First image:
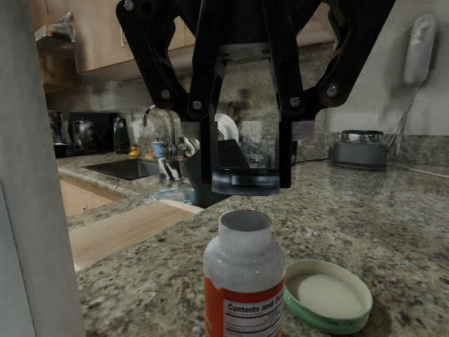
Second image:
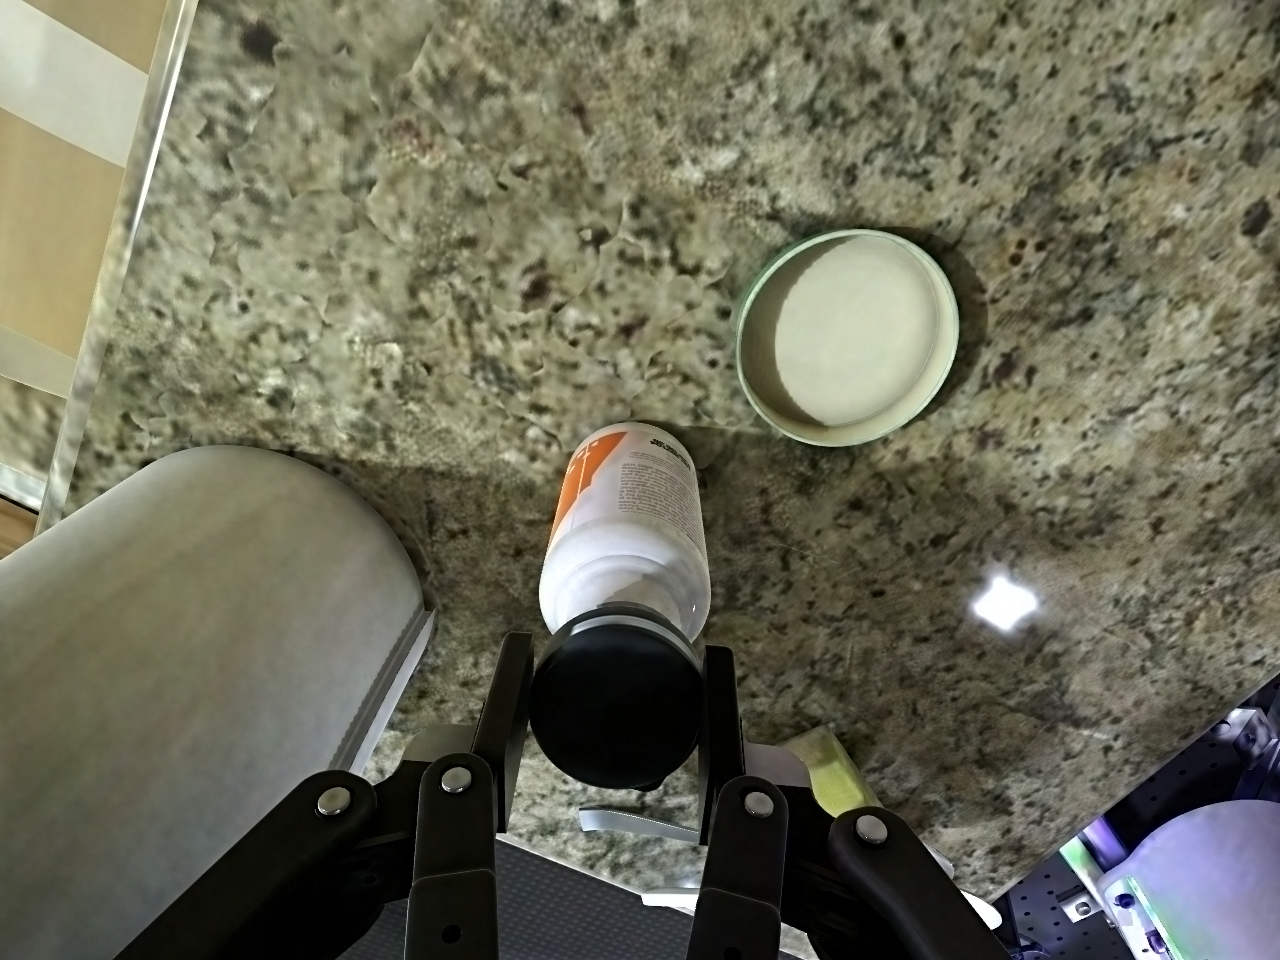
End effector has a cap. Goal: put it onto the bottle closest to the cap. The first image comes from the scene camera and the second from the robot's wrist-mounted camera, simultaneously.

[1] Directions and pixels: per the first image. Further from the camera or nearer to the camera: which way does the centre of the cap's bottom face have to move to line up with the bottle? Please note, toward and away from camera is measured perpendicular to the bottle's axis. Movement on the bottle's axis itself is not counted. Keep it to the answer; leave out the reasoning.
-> Nearer
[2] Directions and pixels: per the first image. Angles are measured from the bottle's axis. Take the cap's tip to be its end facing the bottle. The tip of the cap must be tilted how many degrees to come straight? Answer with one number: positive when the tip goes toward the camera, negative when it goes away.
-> -12°
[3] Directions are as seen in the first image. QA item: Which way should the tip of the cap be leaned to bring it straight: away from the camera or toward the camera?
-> The tip should be leaned 12° away from the camera.
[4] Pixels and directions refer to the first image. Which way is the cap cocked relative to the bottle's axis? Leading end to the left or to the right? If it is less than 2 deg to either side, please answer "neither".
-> neither
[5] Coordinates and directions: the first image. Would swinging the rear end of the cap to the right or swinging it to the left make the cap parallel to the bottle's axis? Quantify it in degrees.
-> 0 deg
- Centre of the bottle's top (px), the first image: [244, 219]
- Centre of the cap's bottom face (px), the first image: [245, 191]
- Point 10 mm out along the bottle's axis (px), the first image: [245, 204]
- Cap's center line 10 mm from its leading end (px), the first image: [245, 175]
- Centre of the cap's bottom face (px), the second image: [619, 682]
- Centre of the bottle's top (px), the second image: [621, 650]
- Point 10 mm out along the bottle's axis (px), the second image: [620, 676]
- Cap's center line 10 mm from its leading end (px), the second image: [617, 705]
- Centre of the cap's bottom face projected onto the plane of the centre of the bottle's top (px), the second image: [621, 639]
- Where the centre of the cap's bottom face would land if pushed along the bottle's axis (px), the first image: [245, 217]
